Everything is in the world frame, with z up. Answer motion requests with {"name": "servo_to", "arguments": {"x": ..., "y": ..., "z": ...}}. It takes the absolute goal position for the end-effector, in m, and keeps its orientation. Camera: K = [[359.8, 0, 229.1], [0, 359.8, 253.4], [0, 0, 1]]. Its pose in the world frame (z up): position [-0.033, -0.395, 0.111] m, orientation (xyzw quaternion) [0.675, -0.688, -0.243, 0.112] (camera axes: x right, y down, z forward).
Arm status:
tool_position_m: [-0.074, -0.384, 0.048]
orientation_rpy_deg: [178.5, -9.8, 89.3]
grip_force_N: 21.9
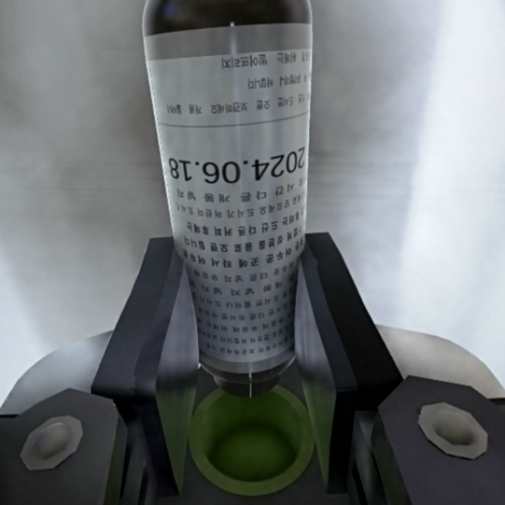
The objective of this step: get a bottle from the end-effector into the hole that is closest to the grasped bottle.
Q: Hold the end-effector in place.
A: {"name": "servo_to", "arguments": {"x": -0.074, "y": -0.384, "z": 0.048}}
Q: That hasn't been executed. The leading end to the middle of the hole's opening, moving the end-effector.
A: {"name": "servo_to", "arguments": {"x": -0.091, "y": -0.385, "z": 0.051}}
